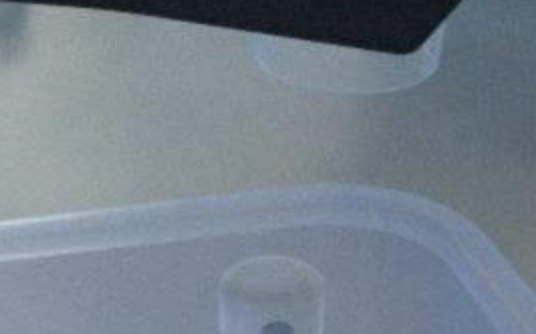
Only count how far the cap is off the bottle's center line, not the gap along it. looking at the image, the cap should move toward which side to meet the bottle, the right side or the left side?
the left side
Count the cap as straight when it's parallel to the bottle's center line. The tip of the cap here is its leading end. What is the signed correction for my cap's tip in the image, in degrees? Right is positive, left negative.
4°
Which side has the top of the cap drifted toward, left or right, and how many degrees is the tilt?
Right, 4°
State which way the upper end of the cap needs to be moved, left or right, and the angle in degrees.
Left, 4 degrees
